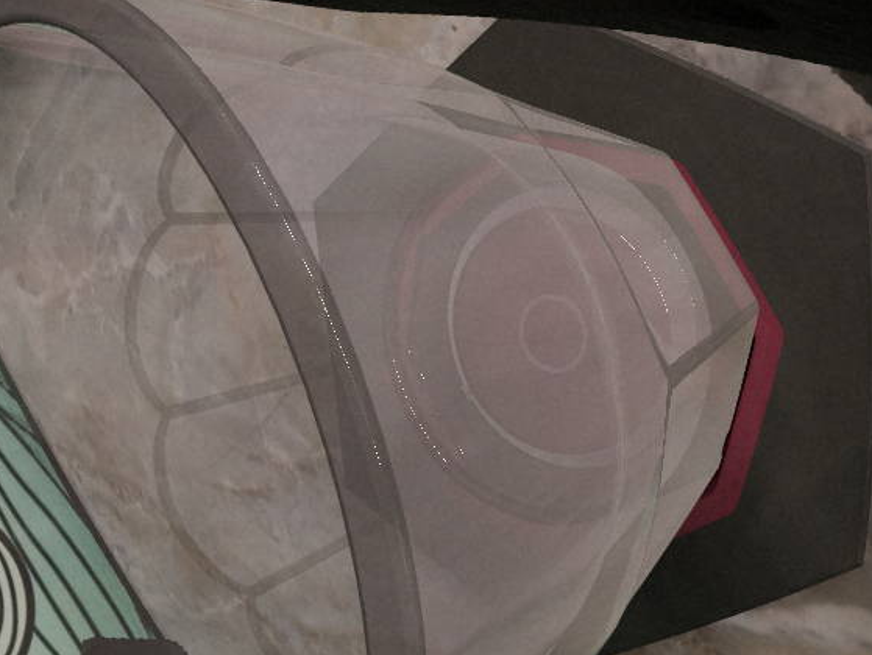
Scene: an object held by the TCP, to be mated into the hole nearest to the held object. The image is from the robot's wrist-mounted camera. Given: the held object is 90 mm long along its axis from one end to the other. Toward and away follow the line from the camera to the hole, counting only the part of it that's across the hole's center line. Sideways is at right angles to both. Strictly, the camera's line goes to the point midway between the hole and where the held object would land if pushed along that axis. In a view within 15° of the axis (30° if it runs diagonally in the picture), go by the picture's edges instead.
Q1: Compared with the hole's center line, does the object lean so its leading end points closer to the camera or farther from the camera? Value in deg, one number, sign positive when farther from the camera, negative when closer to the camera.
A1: -1.5

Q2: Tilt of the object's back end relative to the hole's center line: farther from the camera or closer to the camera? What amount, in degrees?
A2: farther, 1.5 deg

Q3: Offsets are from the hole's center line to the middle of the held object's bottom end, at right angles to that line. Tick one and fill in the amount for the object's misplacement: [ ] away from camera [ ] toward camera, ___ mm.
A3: Toward camera, 7 mm

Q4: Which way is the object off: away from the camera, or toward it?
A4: toward

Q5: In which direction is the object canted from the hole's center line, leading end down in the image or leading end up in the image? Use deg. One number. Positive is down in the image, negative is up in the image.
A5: 2.0

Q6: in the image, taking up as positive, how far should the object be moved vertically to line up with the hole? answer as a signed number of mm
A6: -4 mm

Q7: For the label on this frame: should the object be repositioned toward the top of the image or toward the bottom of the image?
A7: Bottom
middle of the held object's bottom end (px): [563, 329]
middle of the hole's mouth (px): [559, 358]
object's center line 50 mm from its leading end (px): [352, 399]
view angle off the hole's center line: 29.1 deg
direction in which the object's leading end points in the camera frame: [0.71, -0.17, 0.68]
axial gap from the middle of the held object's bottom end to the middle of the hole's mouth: 7 mm
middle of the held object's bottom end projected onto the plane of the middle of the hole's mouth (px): [580, 322]
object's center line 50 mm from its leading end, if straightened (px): [366, 411]
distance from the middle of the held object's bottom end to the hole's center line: 8 mm
